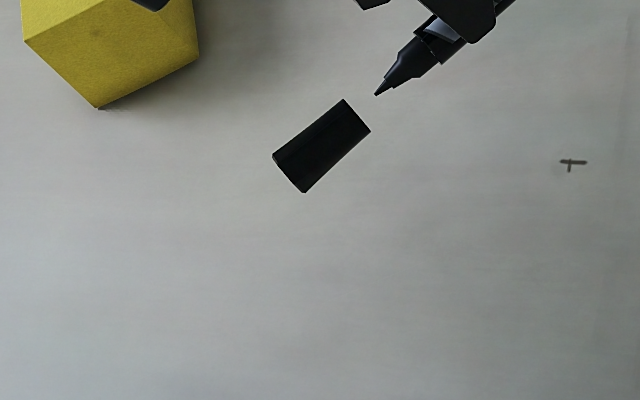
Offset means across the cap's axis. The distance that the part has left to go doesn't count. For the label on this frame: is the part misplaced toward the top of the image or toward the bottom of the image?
Top
